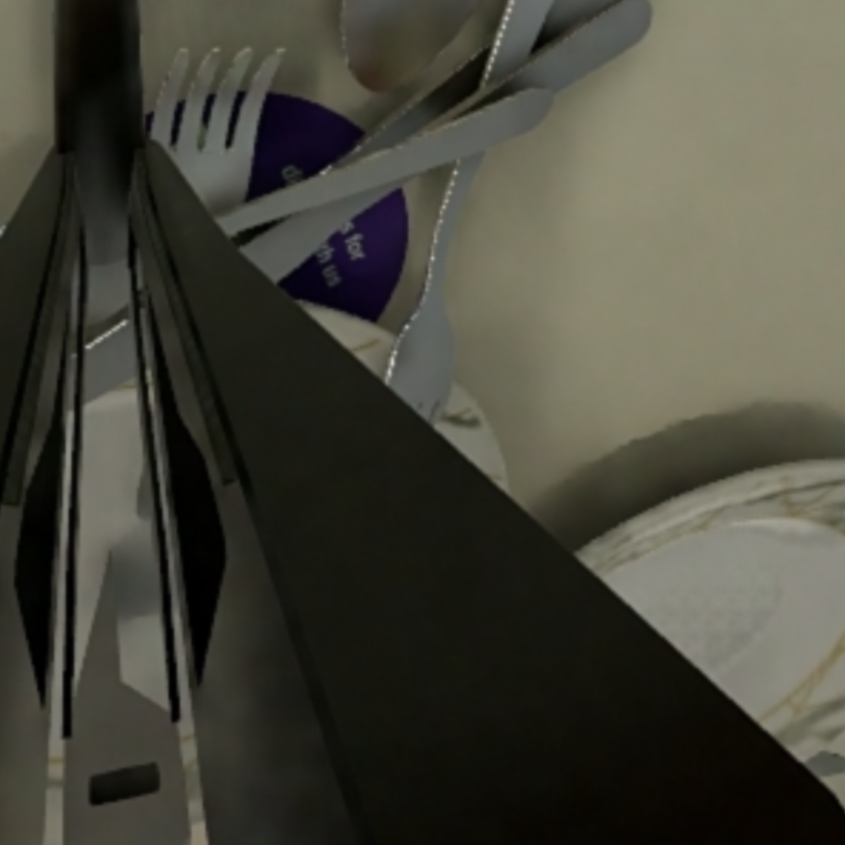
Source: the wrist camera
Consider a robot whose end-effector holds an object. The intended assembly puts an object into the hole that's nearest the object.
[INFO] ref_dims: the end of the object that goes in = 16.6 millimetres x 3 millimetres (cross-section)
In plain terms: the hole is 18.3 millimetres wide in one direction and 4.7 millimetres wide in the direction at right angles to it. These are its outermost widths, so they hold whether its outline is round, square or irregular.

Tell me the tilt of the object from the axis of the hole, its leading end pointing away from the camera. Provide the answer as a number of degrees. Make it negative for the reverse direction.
5
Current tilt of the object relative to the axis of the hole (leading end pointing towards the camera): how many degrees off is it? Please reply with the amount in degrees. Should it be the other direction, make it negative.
-5
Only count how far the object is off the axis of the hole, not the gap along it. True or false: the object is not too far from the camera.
False
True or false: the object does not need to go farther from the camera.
True
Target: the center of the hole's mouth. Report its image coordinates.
(124, 783)
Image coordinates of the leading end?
(104, 258)
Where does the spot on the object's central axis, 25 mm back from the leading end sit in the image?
(100, 149)
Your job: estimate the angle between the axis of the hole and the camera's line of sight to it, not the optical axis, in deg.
18
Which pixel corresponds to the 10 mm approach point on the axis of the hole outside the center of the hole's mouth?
(124, 760)
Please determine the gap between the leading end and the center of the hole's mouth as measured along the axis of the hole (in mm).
156.4
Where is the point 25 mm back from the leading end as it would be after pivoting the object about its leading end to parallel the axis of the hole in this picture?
(105, 141)
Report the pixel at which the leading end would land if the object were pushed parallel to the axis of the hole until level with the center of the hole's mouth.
(101, 748)
